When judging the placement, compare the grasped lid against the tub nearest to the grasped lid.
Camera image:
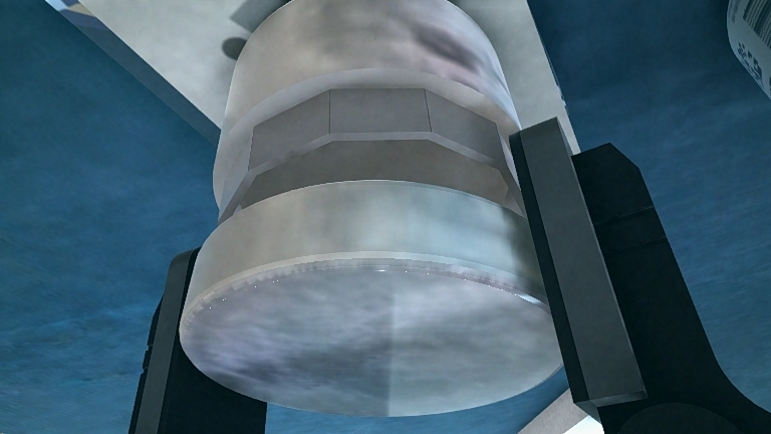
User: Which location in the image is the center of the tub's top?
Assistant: (377, 244)

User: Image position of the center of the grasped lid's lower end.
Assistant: (378, 290)

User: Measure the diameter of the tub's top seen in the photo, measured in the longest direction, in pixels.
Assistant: 313 px

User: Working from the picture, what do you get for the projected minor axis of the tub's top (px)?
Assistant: 186 px

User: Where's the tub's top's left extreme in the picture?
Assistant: (222, 253)

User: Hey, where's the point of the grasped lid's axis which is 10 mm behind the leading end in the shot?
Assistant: (378, 347)

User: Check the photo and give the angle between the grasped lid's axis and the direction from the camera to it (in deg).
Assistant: 61°

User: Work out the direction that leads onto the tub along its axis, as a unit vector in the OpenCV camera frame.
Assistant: [-0.06, -0.78, 0.63]

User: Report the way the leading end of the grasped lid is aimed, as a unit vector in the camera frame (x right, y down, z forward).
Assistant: [0.01, -0.81, 0.59]

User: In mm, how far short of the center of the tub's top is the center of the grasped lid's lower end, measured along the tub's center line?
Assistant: 7 mm

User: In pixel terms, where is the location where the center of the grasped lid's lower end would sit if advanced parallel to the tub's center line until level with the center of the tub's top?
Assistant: (376, 255)

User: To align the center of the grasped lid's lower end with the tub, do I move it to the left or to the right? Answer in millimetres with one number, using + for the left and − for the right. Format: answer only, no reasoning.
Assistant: 0

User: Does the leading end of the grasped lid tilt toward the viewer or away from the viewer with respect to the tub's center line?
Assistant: Toward

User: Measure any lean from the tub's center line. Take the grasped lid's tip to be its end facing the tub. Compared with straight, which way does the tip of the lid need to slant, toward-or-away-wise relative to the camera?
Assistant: Away from the camera

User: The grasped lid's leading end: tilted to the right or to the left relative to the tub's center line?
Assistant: Right

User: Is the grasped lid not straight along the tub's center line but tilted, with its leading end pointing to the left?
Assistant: No

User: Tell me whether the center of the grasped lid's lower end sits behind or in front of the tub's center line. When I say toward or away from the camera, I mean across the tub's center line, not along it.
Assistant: Behind

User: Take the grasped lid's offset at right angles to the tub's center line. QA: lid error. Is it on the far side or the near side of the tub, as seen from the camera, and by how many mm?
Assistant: Far side, 3 mm
